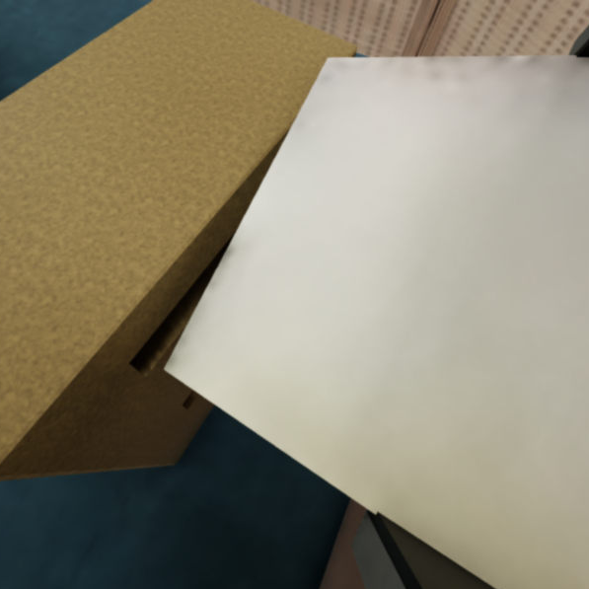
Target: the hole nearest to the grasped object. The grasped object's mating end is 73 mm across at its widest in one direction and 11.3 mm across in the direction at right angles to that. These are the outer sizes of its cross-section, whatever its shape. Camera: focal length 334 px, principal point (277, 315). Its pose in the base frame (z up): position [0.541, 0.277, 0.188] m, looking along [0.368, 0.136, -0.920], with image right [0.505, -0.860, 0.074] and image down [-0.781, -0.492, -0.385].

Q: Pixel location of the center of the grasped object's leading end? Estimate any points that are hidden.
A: (261, 219)

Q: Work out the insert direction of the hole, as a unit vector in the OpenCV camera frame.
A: [-0.86, -0.49, 0.14]

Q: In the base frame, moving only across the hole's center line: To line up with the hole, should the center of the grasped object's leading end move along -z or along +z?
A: -z

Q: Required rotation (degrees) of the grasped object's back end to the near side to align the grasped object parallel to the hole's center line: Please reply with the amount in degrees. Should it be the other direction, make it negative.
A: -18

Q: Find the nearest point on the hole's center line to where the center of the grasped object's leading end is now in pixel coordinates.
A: (256, 264)

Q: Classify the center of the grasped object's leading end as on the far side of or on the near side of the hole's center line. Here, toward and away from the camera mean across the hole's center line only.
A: Near side

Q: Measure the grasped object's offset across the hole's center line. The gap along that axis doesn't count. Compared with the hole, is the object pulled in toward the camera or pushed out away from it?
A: Pulled in

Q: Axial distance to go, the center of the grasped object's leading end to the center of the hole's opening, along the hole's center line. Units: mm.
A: 7 mm

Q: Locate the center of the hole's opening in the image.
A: (232, 250)

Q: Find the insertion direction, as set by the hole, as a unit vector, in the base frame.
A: [0.00, 1.00, 0.00]

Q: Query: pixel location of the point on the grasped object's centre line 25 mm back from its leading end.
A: (373, 251)

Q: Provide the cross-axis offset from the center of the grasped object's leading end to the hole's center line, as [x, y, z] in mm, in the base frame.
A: [-1.2, 0.0, -16.2]

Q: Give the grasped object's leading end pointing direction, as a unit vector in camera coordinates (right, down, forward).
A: [-0.82, -0.36, 0.45]

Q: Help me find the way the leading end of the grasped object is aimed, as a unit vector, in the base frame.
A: [0.03, 0.94, -0.33]

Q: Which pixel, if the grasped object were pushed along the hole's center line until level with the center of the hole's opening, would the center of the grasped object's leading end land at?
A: (232, 204)

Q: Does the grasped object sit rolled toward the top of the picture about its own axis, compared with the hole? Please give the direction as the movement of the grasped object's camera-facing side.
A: No

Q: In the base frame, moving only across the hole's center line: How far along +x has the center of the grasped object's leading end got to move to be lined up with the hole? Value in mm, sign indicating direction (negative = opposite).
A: -1
